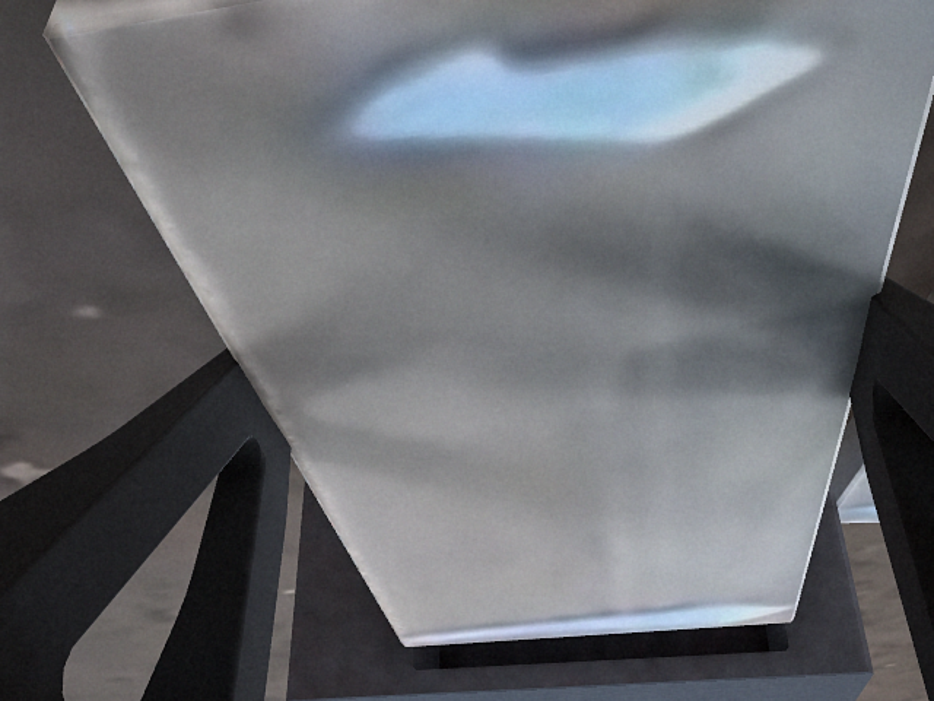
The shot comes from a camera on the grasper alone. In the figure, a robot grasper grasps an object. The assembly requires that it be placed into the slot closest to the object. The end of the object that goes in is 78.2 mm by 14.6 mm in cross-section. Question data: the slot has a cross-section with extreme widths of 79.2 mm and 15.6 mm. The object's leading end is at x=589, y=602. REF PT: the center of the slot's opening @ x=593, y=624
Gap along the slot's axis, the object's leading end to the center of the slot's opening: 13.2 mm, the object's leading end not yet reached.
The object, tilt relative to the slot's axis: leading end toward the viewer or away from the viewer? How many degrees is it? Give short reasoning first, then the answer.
If it were straight, the object would be seen about 18° from end-on
It's seen about 22° from end-on
Its back end leans 22 - 18 = 4° away from the viewer, so its leading end points toward the viewer
=> 4 degrees toward

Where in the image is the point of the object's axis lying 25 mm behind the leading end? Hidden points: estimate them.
x=579, y=551

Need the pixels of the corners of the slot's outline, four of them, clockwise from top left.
x=414, y=599, x=776, y=577, x=789, y=650, x=412, y=670

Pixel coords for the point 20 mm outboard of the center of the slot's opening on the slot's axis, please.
x=587, y=594

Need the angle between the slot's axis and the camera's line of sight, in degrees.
17

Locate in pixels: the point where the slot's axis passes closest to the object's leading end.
x=589, y=605

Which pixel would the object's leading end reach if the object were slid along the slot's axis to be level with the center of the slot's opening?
x=592, y=621

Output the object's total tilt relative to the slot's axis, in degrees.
4
